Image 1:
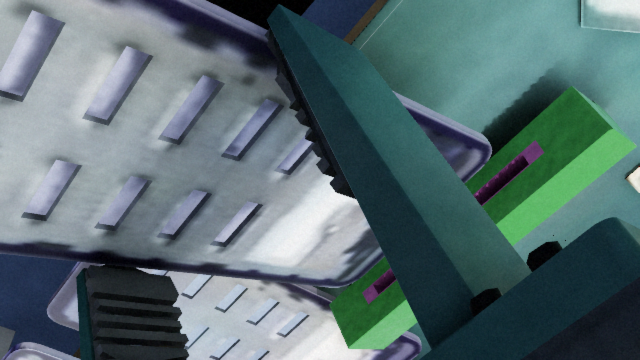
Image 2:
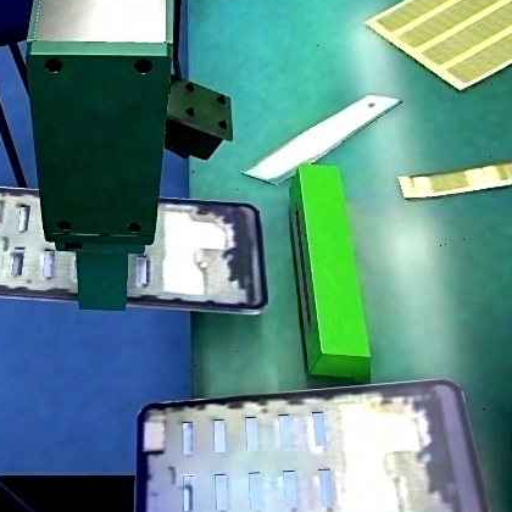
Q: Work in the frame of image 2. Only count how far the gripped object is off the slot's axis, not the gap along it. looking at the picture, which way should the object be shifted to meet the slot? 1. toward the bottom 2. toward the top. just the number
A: 1
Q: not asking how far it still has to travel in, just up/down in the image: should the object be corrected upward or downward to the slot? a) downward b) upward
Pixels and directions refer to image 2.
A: a
